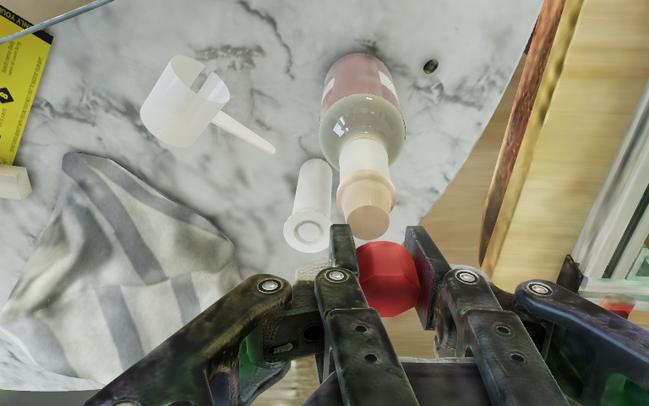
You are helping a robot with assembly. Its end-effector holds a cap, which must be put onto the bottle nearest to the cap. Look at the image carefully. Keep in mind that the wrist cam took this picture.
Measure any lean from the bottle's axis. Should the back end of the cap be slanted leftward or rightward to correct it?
It should be slanted leftward.

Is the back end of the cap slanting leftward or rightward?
It slants rightward.

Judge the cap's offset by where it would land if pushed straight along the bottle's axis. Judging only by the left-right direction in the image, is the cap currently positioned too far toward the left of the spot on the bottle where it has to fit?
No

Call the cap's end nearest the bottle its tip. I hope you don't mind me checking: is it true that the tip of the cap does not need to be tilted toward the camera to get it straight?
Yes
